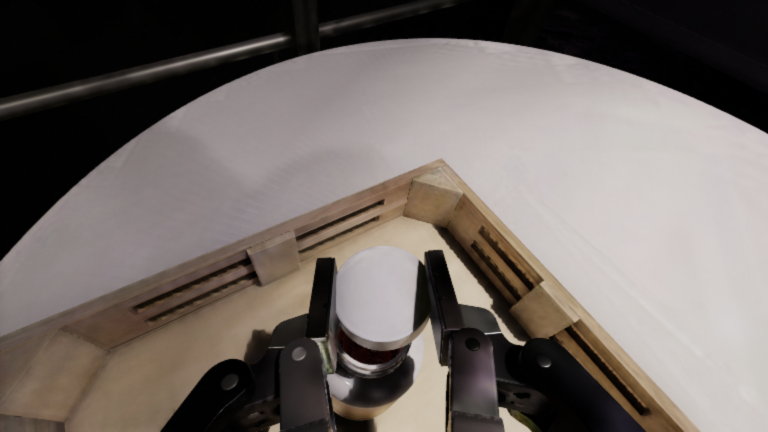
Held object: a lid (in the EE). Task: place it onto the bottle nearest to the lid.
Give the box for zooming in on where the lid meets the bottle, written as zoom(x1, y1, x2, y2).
zoom(280, 220, 480, 420)
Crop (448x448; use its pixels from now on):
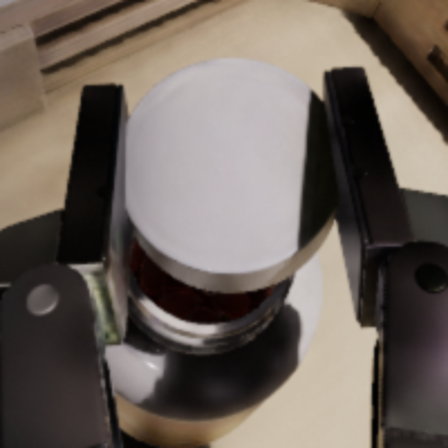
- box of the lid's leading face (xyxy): [124, 84, 339, 293]
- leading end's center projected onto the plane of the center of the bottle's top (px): (224, 203)
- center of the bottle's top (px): (207, 238)
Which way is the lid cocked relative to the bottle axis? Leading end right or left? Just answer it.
right
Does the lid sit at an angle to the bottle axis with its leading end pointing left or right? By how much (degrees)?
7.7° right
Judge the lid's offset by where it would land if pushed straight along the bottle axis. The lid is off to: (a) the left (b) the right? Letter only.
b
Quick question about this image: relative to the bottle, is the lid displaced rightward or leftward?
It's displaced rightward.
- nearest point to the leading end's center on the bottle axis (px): (213, 216)
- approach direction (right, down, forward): [-0.11, 0.58, 0.81]
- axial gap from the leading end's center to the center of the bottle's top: 12.4 mm
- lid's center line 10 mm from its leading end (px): (230, 158)
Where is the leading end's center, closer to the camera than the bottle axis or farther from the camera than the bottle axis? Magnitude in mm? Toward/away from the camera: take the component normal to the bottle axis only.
7.5 mm farther
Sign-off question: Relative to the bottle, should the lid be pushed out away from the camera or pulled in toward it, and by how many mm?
In toward the camera, 7.5 mm
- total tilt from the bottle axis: 8.0°
